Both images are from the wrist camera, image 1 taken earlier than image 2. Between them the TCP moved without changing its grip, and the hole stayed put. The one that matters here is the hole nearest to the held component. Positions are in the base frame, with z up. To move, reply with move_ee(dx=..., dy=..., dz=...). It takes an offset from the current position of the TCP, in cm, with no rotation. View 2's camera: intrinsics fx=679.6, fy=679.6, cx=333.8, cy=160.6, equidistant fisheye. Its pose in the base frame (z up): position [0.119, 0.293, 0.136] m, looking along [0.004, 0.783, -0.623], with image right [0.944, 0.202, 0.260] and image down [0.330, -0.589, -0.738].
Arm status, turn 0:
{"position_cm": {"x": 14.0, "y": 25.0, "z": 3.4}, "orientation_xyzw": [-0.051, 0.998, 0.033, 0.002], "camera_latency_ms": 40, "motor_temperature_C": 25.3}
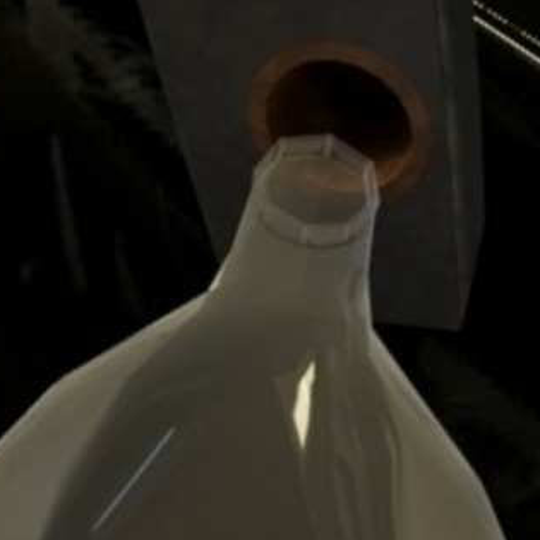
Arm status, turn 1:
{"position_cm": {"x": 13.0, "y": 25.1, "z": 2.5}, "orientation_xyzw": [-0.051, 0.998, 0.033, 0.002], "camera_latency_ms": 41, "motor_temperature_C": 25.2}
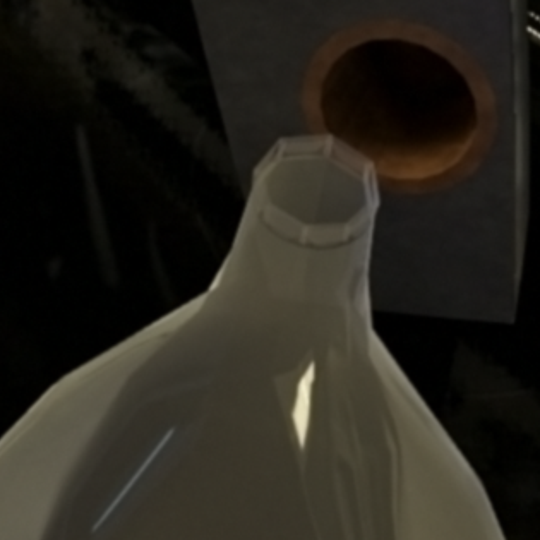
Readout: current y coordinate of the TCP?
25.1
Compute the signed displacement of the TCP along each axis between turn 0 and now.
{"x": -1.0, "y": 0.1, "z": -0.9}
